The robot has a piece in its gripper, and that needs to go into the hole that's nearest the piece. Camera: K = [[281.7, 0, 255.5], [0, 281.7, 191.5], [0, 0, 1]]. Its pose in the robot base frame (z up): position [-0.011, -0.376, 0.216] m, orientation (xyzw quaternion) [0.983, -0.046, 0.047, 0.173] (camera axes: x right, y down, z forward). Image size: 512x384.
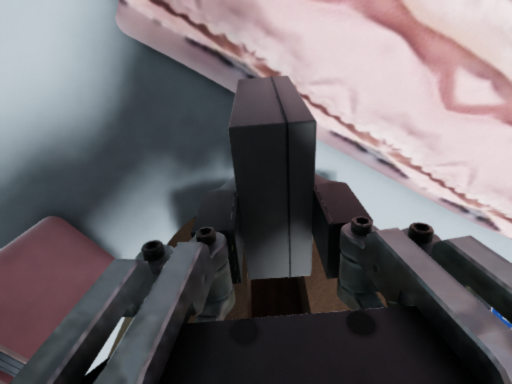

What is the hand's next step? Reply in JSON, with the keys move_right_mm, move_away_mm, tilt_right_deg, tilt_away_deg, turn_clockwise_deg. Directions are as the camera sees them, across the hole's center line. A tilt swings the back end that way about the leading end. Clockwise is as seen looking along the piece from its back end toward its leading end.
{"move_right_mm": -0.4, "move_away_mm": -22.2, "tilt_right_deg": 1, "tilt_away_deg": -6, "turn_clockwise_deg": 0}

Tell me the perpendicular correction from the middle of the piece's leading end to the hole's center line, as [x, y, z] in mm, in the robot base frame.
[-3.7, -6.8, 20.8]

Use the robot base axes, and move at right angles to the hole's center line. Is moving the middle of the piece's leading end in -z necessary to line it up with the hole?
No

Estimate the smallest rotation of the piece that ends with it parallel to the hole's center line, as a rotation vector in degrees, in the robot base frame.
[6, 0, 0]

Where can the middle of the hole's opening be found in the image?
(274, 267)

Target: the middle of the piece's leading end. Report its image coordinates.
(273, 222)

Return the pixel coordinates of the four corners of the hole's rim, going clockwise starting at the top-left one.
(246, 216), (291, 213), (317, 346), (247, 350)

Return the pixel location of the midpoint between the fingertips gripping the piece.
(271, 176)

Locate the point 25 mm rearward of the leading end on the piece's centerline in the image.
(271, 184)

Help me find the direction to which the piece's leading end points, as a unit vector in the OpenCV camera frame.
[0.08, 0.85, 0.53]

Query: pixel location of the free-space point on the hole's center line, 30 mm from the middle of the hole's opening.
(273, 226)

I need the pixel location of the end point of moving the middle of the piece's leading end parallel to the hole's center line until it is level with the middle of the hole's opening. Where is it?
(274, 236)

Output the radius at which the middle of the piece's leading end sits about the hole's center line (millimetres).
22.2
